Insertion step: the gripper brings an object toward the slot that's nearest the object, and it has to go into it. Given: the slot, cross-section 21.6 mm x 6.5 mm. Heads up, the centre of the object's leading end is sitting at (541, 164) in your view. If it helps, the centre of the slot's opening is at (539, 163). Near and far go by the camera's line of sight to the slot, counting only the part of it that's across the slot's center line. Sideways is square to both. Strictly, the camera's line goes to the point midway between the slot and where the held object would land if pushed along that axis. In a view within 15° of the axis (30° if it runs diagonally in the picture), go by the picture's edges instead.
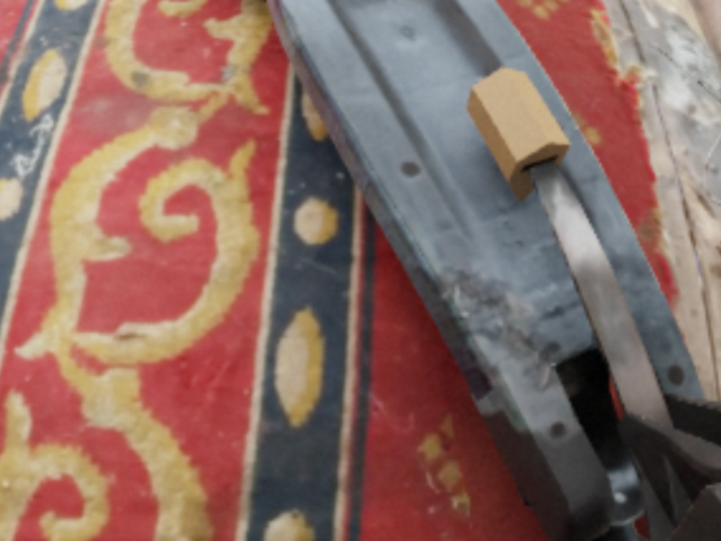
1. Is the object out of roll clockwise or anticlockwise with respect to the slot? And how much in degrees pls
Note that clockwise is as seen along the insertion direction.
Hard to tell from this view: somewhere between 4° clockwise and 28° anticlockwise. I'd look again from closer, or from another side.
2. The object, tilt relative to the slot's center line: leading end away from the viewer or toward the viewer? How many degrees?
toward, 5°
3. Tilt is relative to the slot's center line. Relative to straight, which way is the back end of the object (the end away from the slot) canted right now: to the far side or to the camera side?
Far side
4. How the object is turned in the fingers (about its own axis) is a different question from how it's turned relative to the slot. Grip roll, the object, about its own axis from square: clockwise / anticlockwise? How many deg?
Hard to tell from this view: probably between 18° clockwise and 14° anticlockwise. I'd look again from closer, or from another side.
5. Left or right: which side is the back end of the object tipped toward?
Left
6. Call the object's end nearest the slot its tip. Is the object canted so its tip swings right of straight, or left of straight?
Right
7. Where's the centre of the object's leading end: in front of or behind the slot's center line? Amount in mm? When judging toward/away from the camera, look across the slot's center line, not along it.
Hard to tell from this view: somewhere between 6.0 mm in front and 8.0 mm behind. I'd look again from closer, or from another side.
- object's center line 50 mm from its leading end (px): (584, 258)
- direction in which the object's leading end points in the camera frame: [-0.28, -0.90, 0.34]
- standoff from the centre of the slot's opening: 0.9 mm
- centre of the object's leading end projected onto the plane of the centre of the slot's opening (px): (540, 163)
